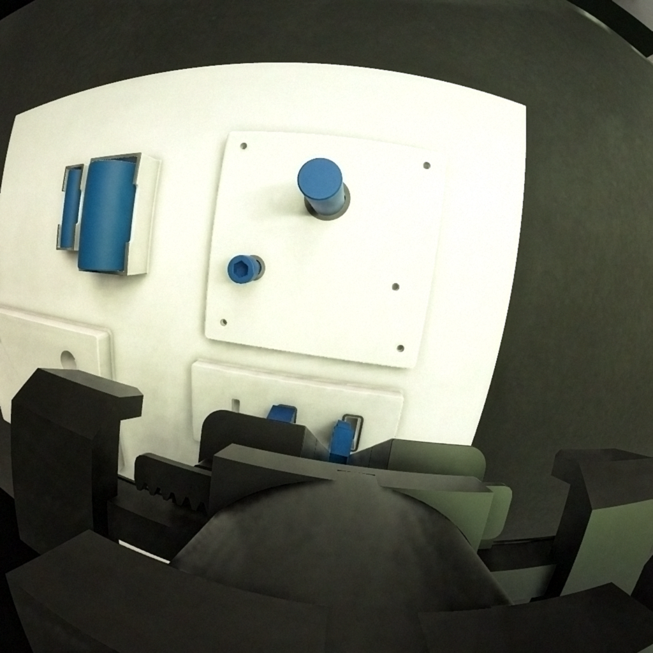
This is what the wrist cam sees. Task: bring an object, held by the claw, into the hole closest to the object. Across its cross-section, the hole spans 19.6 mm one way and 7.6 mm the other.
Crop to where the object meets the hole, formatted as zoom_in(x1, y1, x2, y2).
zoom_in(290, 380, 390, 480)
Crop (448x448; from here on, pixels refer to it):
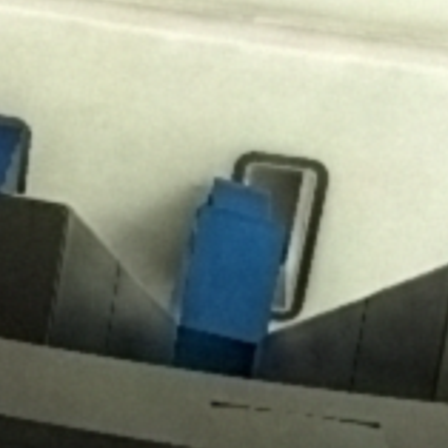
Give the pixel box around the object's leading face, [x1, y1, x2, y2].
[176, 176, 270, 314]
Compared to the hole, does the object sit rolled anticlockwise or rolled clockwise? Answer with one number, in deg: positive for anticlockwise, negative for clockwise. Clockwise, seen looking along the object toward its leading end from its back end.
-7
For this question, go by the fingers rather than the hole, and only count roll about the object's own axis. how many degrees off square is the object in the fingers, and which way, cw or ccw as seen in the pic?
7° cw
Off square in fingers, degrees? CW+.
+7°
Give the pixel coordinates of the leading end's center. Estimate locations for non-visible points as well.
(222, 247)
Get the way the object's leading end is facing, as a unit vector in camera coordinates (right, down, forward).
[0.09, -0.21, 0.97]
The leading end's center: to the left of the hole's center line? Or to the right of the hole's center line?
Left
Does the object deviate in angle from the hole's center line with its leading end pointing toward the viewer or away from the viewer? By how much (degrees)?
0°
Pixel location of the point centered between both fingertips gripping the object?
(217, 376)
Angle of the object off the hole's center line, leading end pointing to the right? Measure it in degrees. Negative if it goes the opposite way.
1
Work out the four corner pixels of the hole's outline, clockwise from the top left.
(250, 165), (313, 173), (286, 310), (225, 302)
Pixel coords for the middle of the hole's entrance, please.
(269, 239)
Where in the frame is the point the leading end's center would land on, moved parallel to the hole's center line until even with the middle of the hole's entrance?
(223, 235)
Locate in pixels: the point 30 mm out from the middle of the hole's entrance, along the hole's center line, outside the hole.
(267, 382)
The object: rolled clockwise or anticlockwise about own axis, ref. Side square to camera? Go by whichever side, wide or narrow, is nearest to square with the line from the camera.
Clockwise
